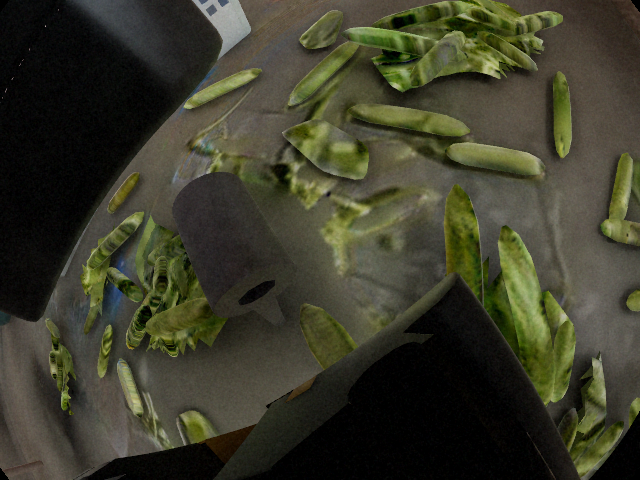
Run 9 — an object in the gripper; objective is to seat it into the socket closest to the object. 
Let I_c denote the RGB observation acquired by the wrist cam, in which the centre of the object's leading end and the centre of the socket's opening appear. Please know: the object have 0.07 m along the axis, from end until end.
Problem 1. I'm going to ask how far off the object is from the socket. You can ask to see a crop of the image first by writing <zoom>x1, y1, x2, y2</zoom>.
<zoom>200, 230, 380, 410</zoom>
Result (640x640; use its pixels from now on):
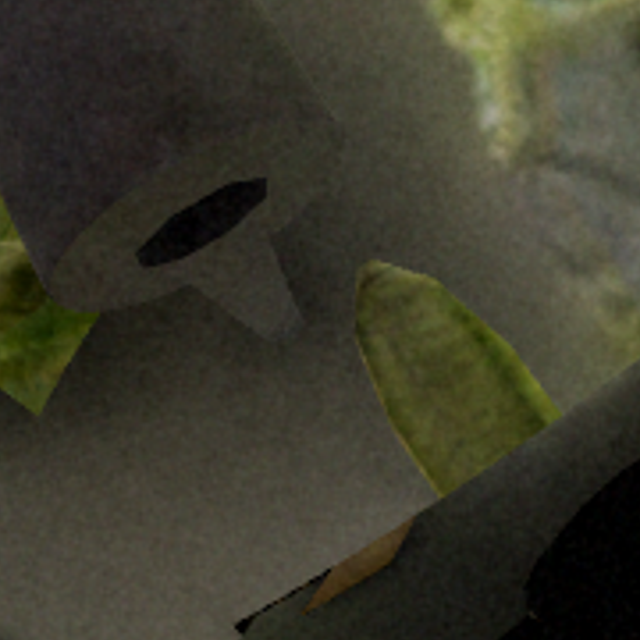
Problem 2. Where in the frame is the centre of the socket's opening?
(202,224)
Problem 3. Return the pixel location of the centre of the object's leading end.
(364,265)
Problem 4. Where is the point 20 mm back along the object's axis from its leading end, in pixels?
(487,440)
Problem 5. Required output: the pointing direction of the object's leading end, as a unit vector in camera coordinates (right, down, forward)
[-0.57, -0.75, 0.34]
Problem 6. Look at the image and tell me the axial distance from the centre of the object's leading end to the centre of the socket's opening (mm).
10 mm
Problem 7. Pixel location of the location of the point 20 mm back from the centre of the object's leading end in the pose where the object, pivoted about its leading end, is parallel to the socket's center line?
(484,443)
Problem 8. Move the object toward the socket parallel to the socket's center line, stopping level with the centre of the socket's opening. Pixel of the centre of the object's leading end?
(311,183)
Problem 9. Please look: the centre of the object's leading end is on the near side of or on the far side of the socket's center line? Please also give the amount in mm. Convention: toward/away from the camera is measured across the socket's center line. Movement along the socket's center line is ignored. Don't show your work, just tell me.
Far side, 6 mm
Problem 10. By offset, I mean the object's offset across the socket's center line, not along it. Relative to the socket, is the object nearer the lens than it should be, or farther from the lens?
Farther
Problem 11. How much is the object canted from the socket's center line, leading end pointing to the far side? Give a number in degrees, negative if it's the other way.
-1
